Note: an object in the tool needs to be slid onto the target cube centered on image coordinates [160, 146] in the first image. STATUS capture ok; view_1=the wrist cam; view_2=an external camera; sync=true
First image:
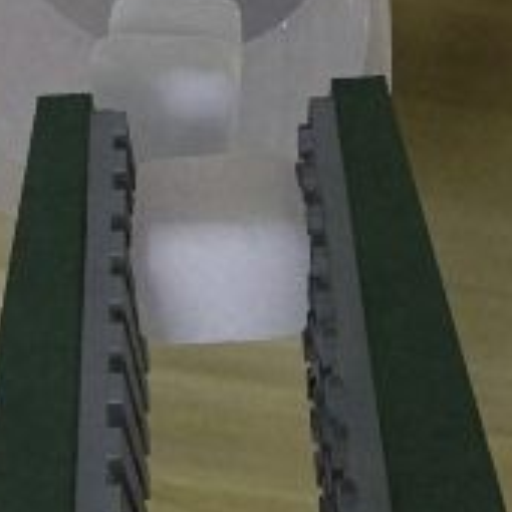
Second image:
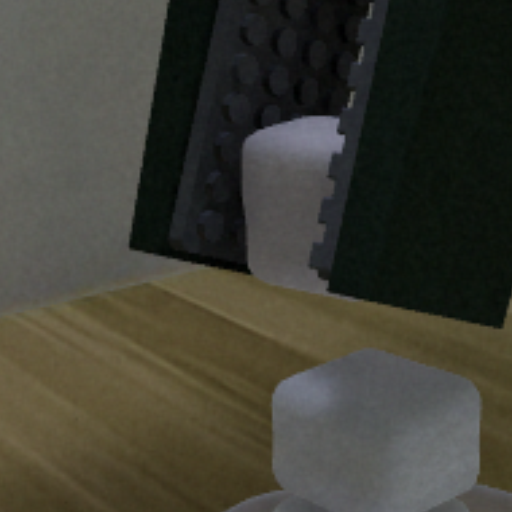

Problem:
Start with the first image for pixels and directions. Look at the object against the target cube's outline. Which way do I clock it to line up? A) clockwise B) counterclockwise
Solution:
A
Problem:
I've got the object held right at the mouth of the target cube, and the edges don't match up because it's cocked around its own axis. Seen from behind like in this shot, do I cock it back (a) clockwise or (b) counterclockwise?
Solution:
a
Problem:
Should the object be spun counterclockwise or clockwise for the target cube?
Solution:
Clockwise
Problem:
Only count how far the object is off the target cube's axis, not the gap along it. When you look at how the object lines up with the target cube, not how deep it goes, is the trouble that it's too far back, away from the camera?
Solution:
Yes
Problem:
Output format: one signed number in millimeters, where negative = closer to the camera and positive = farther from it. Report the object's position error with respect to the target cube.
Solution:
1
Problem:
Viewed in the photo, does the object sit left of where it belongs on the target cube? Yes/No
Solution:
No
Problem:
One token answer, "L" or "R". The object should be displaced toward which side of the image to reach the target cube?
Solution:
L
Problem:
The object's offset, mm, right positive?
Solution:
6 mm
